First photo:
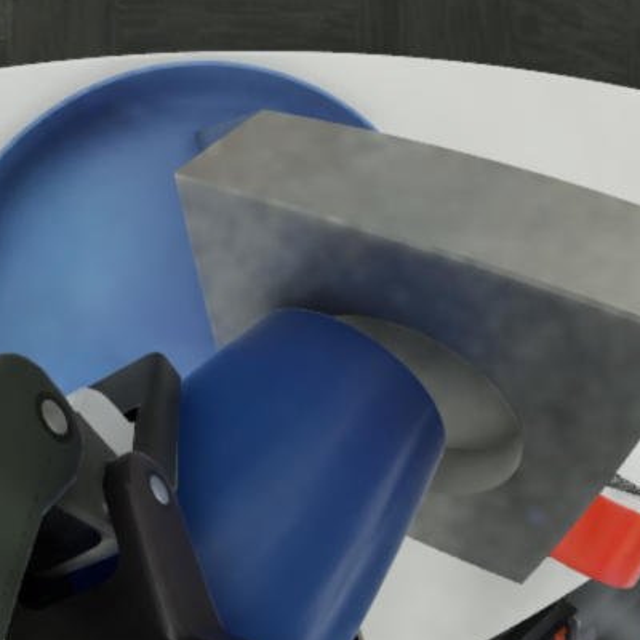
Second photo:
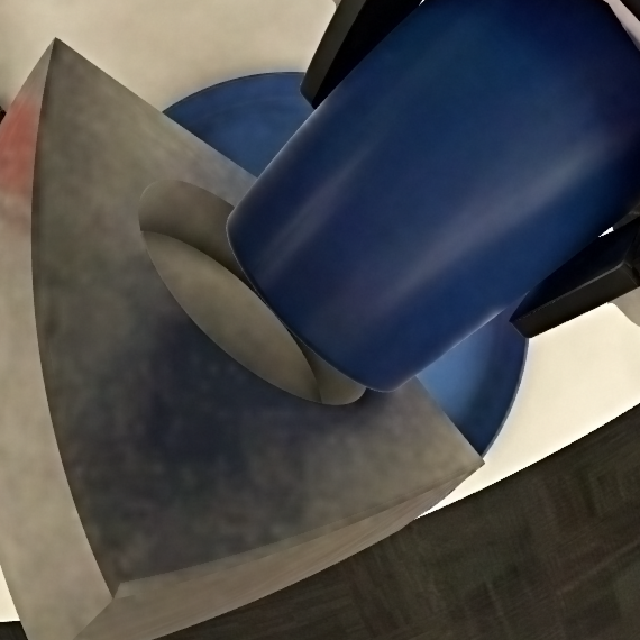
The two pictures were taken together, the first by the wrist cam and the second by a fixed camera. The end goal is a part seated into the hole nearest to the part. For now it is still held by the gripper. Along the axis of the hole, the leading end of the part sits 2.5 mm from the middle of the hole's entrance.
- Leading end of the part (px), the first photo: (345, 394)
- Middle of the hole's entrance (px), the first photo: (395, 416)
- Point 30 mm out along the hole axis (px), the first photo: (338, 512)
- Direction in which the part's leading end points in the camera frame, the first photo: [0.58, -0.62, 0.53]
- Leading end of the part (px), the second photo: (311, 303)
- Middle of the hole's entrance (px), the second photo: (261, 283)
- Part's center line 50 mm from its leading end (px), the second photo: (464, 160)
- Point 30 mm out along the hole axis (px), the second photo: (355, 186)
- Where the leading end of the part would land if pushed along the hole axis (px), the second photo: (305, 310)
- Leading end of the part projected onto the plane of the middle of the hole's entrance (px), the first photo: (350, 386)
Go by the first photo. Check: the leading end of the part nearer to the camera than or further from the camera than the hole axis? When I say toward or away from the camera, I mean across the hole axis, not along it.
Nearer
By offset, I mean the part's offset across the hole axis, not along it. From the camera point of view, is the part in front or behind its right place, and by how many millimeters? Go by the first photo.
In front, 1.0 mm
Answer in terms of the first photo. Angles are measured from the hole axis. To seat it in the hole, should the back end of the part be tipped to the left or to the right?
right
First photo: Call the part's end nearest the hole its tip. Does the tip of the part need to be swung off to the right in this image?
No.
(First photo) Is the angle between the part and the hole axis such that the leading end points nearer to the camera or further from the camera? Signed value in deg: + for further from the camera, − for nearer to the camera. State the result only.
-3
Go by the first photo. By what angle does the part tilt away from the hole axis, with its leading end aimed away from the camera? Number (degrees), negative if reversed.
-3
